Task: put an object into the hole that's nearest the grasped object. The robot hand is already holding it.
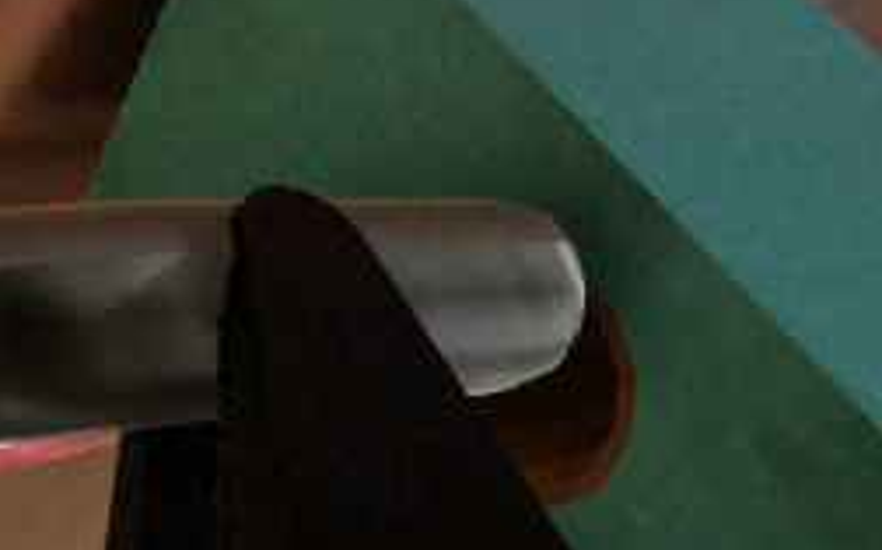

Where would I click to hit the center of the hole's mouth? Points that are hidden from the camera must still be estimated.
(536, 380)
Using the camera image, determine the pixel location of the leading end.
(538, 292)
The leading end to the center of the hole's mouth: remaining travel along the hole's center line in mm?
5 mm
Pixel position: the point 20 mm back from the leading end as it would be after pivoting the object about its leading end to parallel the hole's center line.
(313, 331)
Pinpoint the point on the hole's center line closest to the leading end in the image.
(488, 390)
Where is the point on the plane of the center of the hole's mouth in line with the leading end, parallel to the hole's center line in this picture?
(586, 284)
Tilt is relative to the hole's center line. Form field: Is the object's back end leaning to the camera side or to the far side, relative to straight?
The back end leans 3° to the far side.
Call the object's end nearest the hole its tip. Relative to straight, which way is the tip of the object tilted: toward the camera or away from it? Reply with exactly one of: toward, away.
toward
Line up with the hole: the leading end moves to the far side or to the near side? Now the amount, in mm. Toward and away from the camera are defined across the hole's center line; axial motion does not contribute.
6 mm to the far side
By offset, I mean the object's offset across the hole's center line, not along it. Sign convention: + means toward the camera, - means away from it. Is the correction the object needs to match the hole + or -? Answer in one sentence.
The correction is -.
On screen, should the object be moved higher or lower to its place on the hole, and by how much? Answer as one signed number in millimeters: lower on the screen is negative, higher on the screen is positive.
-6 mm
